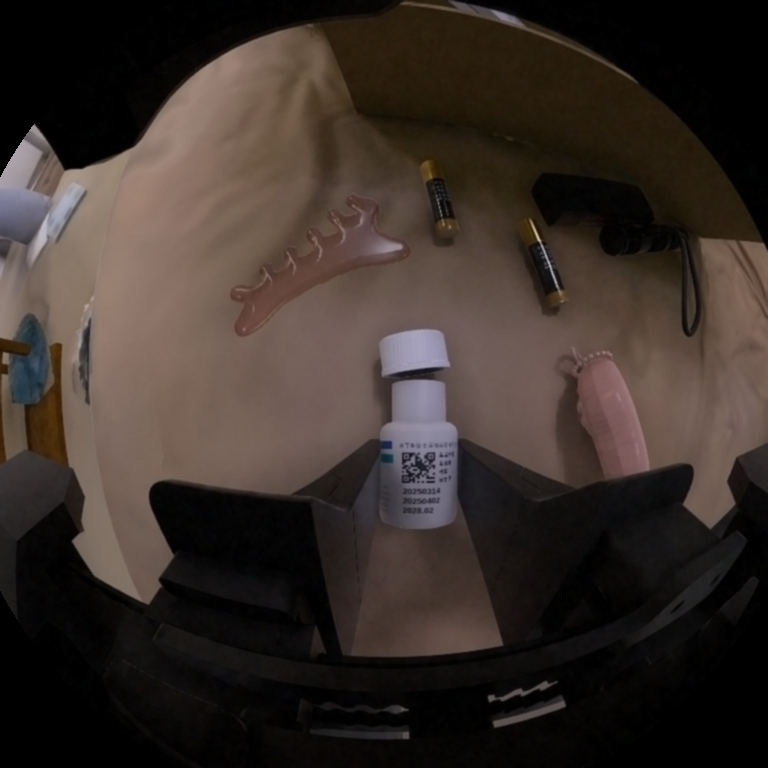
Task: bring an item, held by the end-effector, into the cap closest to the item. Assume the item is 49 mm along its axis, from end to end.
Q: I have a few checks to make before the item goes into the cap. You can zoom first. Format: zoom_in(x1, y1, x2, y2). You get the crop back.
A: zoom_in(270, 280, 540, 550)
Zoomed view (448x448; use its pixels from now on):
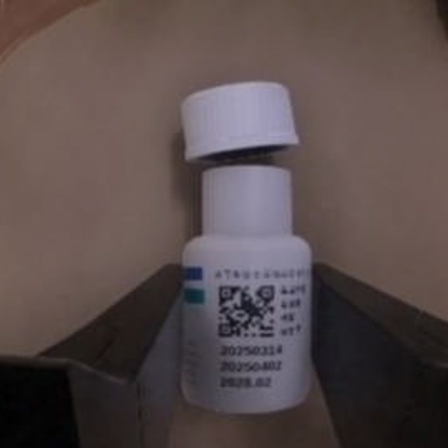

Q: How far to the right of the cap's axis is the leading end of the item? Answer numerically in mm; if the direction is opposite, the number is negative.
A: 0

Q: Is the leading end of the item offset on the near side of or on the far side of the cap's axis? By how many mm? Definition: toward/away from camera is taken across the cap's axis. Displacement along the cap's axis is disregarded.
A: Hard to tell from this view: probably between 4 mm to the near side and 13 mm to the far side. I'd look again from closer, or from another side.

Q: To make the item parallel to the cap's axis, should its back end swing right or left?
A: right

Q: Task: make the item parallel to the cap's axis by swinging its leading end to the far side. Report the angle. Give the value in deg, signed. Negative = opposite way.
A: -8.0

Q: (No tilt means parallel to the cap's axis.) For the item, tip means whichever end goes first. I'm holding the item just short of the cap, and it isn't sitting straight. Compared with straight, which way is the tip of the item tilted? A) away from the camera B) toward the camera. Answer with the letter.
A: A
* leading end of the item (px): (246, 174)
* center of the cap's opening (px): (242, 153)
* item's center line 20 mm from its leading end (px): (247, 267)
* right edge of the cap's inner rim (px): (290, 146)
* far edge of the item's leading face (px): (246, 182)
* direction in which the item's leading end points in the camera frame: [0.01, -0.98, 0.19]
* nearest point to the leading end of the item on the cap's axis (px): (245, 174)
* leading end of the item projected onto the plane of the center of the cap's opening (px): (243, 153)
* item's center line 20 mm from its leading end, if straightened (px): (258, 266)
